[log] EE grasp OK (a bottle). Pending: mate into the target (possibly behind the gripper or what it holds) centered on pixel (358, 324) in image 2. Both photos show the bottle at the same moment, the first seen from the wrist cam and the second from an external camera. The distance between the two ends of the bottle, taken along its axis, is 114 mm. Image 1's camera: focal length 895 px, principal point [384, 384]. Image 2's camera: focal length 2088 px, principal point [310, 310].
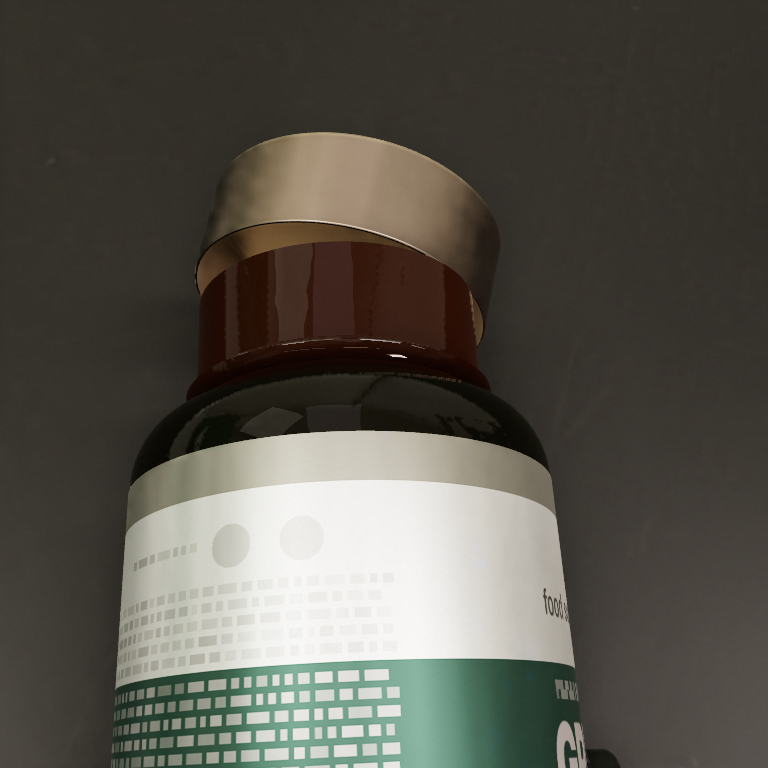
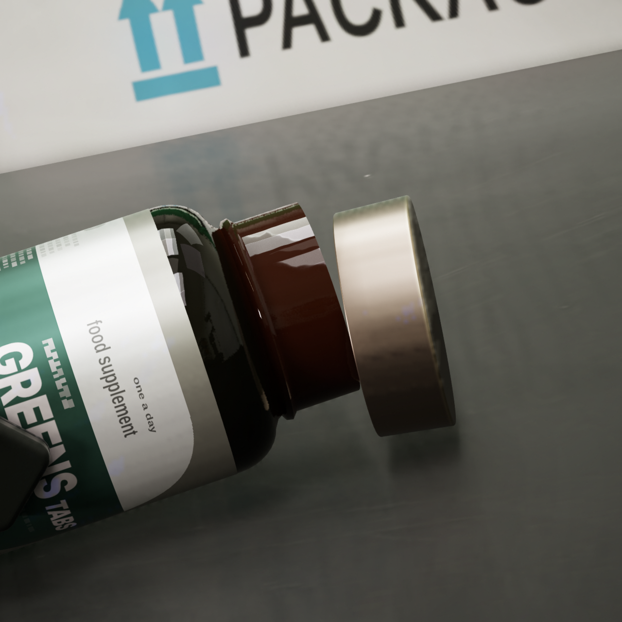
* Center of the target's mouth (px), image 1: [339, 311]
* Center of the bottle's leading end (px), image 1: [337, 313]
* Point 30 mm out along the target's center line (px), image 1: [304, 466]
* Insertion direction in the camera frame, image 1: [0.17, -0.88, 0.44]
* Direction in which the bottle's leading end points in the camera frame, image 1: [-0.05, -0.92, 0.39]
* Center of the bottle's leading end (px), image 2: [327, 296]
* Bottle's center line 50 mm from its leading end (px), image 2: [119, 366]
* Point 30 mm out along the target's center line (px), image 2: [232, 350]
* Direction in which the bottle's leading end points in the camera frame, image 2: [0.94, -0.32, 0.08]
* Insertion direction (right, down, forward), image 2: [0.97, -0.20, -0.11]
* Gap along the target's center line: 5.5 mm
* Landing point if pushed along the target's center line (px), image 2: [350, 291]
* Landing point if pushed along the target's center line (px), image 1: [343, 286]
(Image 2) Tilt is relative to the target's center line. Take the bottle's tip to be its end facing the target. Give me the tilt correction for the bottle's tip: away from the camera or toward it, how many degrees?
Toward the camera, 11°
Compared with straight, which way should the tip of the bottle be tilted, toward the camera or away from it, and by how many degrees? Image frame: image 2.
Toward the camera, 11°
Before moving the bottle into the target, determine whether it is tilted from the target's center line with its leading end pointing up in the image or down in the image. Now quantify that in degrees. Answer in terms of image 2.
Up, 7°
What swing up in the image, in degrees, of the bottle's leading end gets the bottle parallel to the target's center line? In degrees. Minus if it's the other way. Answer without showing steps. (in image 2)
-7
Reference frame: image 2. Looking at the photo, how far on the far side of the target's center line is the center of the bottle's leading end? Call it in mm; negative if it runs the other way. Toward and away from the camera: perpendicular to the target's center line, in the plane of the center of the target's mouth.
-3.5
